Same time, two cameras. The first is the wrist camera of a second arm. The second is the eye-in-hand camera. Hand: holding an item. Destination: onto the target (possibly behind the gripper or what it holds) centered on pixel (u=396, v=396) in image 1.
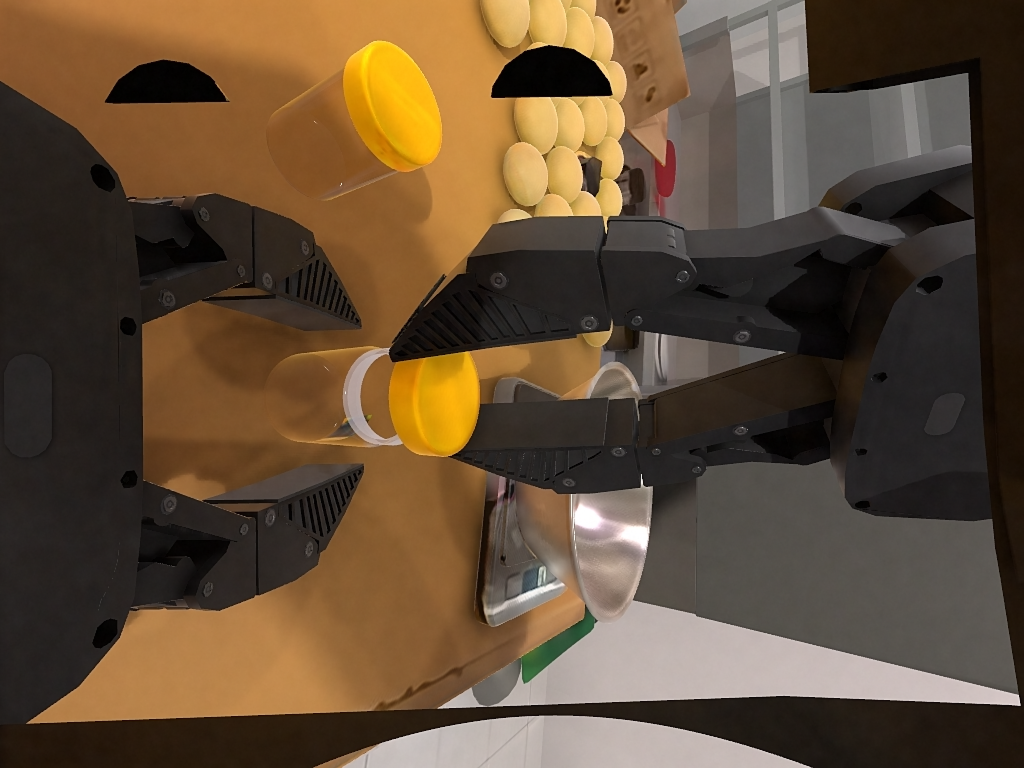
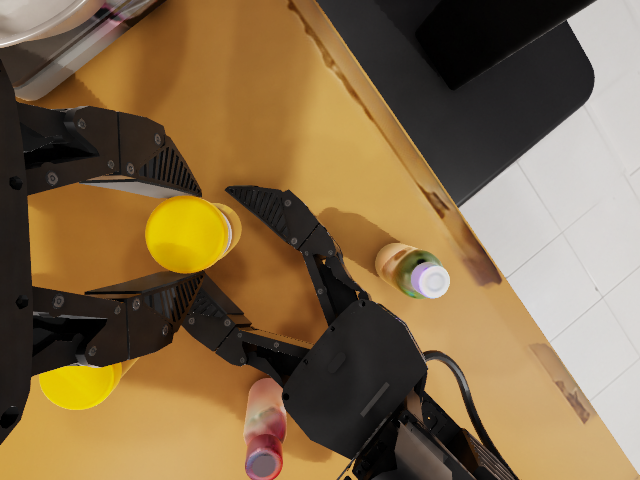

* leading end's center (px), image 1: (426, 396)
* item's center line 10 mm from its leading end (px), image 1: (448, 396)
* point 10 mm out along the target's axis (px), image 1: (414, 396)
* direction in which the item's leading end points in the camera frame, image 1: [-0.90, 0.01, 0.43]
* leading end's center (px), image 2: (191, 234)
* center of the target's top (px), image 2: (199, 234)
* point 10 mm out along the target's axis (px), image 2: (195, 236)
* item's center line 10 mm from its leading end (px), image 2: (185, 234)
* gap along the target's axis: 14.0 mm
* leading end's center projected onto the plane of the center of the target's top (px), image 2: (196, 232)
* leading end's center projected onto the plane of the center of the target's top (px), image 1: (400, 396)

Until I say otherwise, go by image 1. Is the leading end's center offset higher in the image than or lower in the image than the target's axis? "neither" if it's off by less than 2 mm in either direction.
neither

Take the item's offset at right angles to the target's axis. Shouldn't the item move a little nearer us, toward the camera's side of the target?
Yes

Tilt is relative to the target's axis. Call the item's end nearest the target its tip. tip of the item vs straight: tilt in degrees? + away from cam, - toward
-6.3°

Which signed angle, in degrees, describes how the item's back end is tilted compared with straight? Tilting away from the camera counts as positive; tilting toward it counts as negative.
+6.3°

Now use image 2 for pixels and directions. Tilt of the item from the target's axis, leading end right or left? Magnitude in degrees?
right, 4.3°

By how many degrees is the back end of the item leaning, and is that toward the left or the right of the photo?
4.3°, toward the left.
